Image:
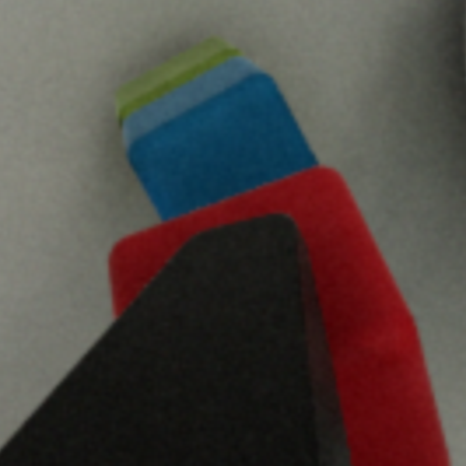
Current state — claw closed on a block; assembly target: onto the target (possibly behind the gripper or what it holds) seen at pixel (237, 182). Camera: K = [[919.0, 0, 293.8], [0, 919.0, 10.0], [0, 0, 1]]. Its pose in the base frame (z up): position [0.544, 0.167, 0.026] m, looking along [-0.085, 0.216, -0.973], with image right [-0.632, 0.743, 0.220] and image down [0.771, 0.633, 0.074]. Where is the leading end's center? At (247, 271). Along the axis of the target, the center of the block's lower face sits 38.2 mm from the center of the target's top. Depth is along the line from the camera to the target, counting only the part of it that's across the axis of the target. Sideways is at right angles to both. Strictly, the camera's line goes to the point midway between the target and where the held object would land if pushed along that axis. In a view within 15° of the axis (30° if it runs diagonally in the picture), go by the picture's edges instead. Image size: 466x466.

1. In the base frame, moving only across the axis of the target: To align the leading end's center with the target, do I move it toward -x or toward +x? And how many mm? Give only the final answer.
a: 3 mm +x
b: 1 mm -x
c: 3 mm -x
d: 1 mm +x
c

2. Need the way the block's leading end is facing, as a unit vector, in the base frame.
[-0.26, -0.29, -0.92]

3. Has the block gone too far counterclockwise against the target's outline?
No

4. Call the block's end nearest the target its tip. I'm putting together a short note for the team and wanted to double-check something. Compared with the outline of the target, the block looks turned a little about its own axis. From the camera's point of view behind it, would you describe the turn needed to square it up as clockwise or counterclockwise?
Counterclockwise

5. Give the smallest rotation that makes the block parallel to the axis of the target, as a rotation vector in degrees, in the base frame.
[17, -15, 0]

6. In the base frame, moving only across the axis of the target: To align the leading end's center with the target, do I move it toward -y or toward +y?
+y

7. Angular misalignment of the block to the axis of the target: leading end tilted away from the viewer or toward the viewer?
Toward

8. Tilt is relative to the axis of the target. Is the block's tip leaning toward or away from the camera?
It's leaning toward the camera.
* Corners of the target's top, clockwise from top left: (126, 153), (269, 73), (340, 209), (205, 290)
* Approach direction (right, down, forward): [-0.22, -0.07, 0.97]
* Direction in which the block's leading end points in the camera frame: [-0.25, -0.45, 0.86]
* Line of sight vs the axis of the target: 17°
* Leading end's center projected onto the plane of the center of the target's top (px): (205, 184)
